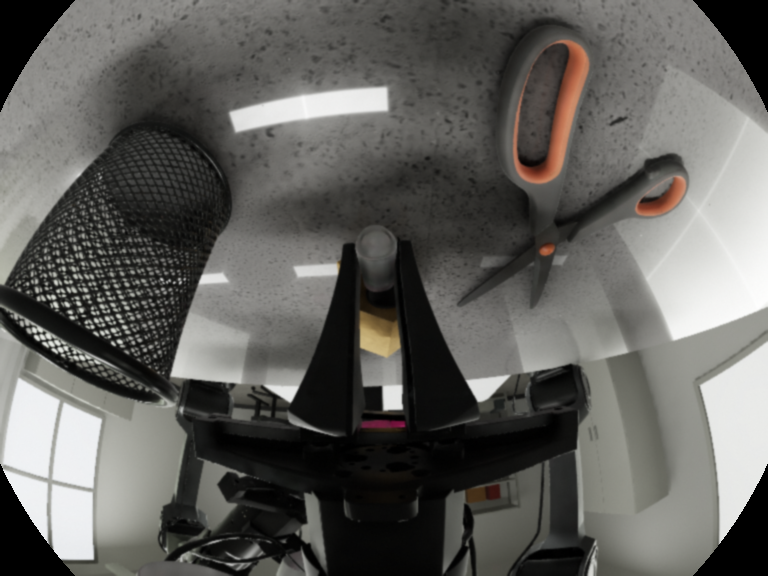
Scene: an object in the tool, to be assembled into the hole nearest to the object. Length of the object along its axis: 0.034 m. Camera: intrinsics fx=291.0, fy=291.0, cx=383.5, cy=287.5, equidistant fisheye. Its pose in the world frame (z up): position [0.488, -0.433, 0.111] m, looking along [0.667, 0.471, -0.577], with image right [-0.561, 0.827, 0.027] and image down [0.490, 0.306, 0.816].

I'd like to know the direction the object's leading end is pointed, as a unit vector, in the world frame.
[0.79, 0.57, -0.24]

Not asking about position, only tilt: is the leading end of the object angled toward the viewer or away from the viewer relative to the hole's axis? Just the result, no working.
Away

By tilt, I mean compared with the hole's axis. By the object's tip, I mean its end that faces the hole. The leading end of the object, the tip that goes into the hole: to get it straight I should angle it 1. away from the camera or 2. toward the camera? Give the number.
2

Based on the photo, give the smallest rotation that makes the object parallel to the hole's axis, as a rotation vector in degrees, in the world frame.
[7, -12, -5]

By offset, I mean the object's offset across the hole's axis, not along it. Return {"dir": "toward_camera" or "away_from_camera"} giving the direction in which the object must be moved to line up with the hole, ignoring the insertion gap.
{"dir": "toward_camera"}

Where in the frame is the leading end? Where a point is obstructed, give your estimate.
[379, 277]

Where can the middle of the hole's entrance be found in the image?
[386, 291]

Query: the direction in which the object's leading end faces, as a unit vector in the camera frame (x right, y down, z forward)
[0.02, 0.36, 0.93]

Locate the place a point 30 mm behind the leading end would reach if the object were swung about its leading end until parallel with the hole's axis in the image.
[382, 231]
